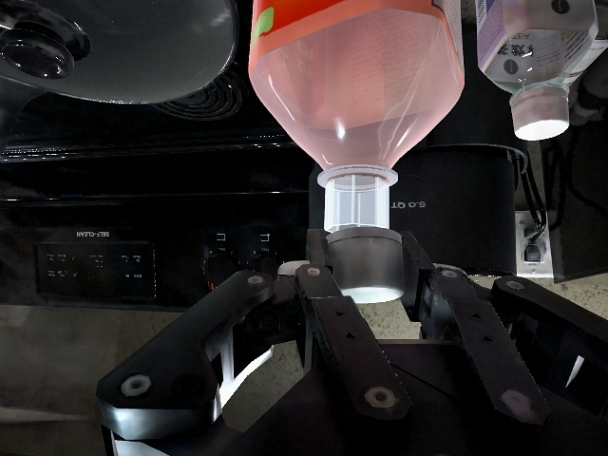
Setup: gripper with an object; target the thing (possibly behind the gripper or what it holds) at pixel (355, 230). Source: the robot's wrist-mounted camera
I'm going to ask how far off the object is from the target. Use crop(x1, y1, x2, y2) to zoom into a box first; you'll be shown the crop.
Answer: crop(290, 180, 410, 300)
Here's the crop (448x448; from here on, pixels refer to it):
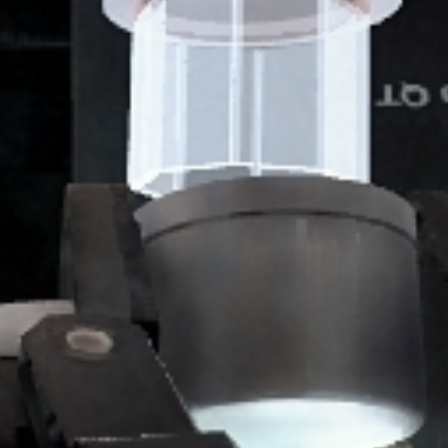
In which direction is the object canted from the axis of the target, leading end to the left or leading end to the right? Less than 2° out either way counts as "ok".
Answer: Left
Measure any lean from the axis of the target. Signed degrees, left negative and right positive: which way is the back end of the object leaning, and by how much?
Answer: +4°
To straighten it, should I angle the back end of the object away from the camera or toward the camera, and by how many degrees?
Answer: Away from the camera, 11 degrees
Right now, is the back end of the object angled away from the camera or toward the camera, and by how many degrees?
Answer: Toward the camera, 11 degrees
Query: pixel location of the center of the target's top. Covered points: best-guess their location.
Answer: [244, 189]
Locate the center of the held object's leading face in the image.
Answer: [266, 224]
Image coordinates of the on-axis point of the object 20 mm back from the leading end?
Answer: [278, 401]
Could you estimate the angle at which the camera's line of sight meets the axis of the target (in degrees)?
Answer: 78°
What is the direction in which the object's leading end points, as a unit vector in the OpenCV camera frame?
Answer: [0.00, -0.92, 0.39]
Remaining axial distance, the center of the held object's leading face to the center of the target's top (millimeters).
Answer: 3.9 mm
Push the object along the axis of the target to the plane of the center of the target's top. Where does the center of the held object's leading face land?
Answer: [267, 189]
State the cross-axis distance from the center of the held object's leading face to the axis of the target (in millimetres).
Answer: 2.5 mm
